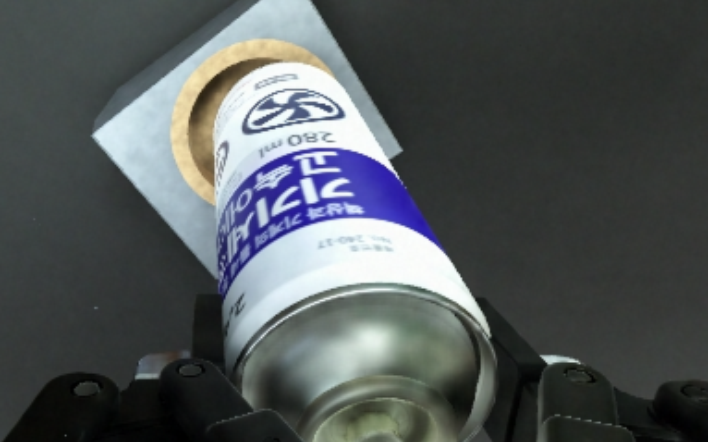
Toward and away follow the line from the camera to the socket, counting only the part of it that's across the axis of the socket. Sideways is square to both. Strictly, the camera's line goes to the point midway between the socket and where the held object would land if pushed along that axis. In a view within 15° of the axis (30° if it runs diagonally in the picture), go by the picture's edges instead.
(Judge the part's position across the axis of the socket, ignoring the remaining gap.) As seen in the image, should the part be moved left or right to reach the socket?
Left
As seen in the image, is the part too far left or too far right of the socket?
Too far right
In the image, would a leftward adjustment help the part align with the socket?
Yes
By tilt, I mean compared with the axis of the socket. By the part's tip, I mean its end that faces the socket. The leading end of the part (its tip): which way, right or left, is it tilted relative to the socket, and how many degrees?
Right, 5°
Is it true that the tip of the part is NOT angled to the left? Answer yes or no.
yes
